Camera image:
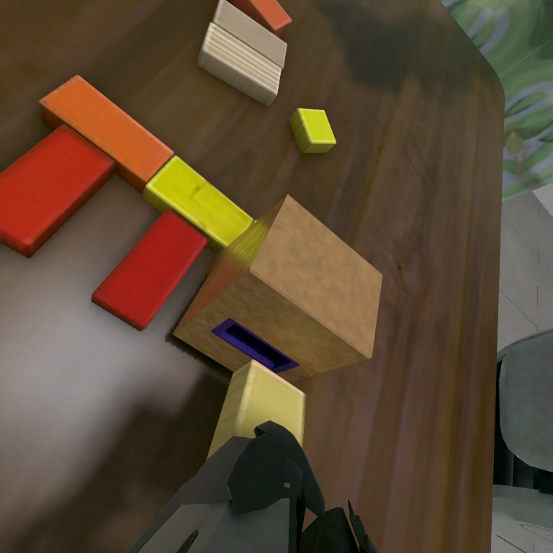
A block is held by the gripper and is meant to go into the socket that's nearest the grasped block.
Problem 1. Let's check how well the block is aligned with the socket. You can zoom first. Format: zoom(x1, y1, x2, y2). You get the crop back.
zoom(170, 290, 390, 510)
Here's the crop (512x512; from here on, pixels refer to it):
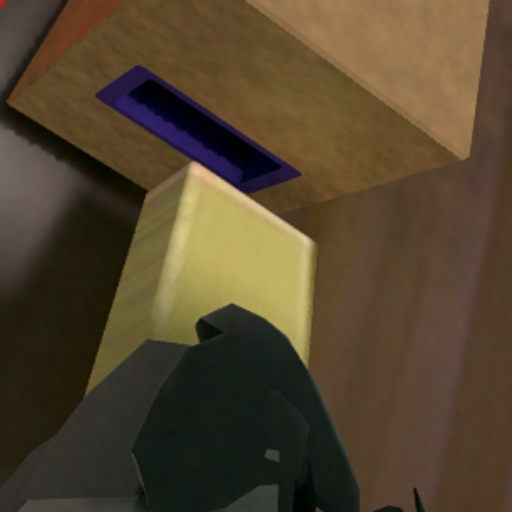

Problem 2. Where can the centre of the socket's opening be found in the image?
[197, 134]

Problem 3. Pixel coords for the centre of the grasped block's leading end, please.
[232, 217]

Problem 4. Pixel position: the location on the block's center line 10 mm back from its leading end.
[223, 266]

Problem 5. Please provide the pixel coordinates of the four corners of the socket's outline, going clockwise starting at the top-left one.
[112, 103], [150, 77], [284, 167], [237, 184]

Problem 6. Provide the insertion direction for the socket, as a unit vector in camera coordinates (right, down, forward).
[0.30, -0.71, 0.64]

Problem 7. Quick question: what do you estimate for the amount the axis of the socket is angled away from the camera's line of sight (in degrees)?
63.1

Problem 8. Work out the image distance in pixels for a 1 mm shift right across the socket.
5.4

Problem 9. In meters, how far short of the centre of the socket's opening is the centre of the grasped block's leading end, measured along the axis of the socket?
0.0100 m

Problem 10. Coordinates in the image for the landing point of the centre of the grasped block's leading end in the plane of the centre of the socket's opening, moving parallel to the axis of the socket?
[249, 168]

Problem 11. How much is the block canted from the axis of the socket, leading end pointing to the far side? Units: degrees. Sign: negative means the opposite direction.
14.0

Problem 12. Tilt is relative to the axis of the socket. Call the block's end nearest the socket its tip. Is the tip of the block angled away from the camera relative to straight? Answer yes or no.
yes

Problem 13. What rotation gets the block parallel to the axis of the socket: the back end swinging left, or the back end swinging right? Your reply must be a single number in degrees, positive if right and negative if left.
-6.4

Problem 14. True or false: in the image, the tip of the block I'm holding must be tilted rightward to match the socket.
True

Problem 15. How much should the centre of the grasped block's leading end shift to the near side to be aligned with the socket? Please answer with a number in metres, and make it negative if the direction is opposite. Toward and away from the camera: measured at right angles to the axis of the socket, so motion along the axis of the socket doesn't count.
0.0050

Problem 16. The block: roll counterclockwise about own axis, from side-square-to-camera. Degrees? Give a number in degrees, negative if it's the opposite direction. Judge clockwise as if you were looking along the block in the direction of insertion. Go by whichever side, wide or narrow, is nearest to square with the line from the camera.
-33.2

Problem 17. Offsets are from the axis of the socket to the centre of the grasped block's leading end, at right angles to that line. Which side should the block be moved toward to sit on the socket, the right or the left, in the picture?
left

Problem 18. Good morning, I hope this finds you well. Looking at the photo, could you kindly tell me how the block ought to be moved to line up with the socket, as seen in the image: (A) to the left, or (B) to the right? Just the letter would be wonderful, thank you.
A
